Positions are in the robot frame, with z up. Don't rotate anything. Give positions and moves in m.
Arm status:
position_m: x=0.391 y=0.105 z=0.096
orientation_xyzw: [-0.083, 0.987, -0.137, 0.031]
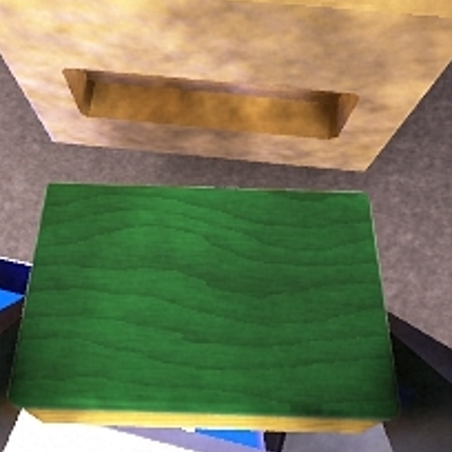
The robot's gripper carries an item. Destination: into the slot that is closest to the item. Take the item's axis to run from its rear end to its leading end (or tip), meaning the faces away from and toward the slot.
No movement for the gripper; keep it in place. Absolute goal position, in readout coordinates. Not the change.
x=0.391 y=0.105 z=0.096
